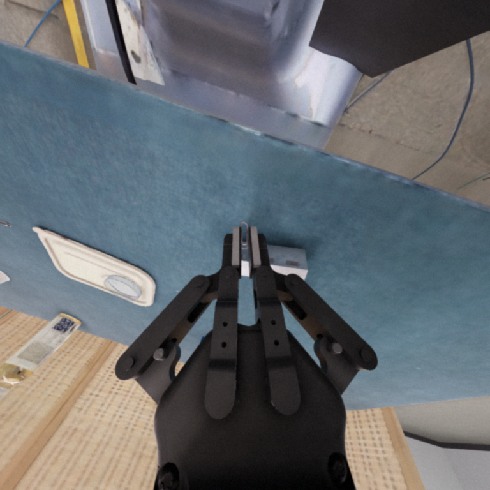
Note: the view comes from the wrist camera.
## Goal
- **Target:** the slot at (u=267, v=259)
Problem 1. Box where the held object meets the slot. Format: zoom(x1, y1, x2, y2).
zoom(190, 190, 300, 300)
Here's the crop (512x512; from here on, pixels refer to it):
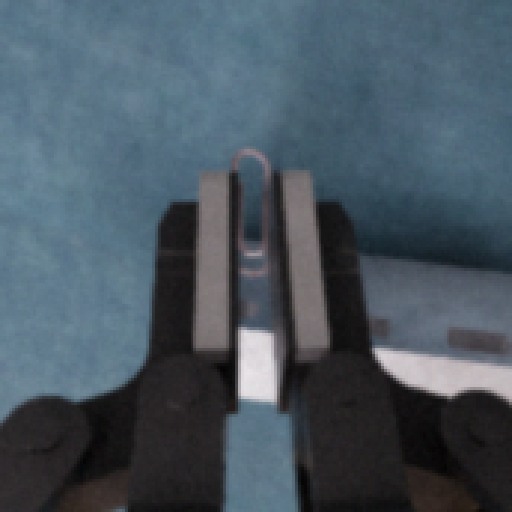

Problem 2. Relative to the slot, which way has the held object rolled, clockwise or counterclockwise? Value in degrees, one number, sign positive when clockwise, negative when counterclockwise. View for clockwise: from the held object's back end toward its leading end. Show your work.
Across its leading end, its midline runs from (236, 273) to (267, 277)
Matched to the slot, that would run from (236, 273) to (267, 277)
So it's rolled about 0°
So: 0

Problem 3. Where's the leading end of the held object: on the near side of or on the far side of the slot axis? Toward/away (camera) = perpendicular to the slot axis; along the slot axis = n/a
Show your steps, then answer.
Leading end at (251, 275), slot at (359, 324)
Gap along the axis ≈ 14.4 mm
Pushed straight in, it lands at (251, 327)
Its miss has a component of 11.4 px to the near side
Scale that way ≈ 3.28 px/mm
Offset = 11.4 / 3.28 = 3.5 mm
So: near side

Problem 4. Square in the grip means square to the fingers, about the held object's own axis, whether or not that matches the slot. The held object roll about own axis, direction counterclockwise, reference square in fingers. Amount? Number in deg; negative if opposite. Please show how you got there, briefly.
Across its leading end, its midline runs from (236, 273) to (267, 277)
Square in the fingers, that would run from (235, 275) to (267, 275)
So it's rolled about 13° clockwise
So: -13

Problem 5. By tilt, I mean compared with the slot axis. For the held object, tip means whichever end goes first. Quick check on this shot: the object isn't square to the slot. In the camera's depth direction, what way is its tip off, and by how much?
Toward the camera, 3°
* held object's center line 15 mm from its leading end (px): (252, 212)
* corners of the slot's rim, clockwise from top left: (330, 310), (391, 318), (390, 339), (326, 330)
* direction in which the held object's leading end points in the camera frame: [-0.01, 0.81, 0.59]
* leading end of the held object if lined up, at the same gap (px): (366, 272)
